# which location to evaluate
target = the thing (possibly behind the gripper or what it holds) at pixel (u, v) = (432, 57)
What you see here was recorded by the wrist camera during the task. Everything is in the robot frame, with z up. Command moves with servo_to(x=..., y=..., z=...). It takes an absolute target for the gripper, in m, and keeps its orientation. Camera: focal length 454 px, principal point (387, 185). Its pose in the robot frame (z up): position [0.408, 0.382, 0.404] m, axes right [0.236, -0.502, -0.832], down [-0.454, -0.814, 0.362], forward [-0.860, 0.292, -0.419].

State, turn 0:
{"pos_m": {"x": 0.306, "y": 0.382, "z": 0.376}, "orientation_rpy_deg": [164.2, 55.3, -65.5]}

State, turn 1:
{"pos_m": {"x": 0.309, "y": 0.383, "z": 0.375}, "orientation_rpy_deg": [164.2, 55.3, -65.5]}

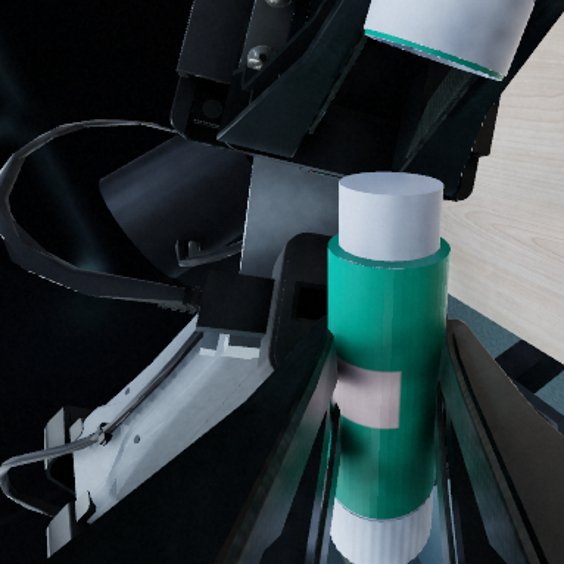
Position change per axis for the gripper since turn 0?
{"x": 0.003, "y": 0.001, "z": -0.001}
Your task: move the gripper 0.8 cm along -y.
servo_to(x=0.309, y=0.375, z=0.375)
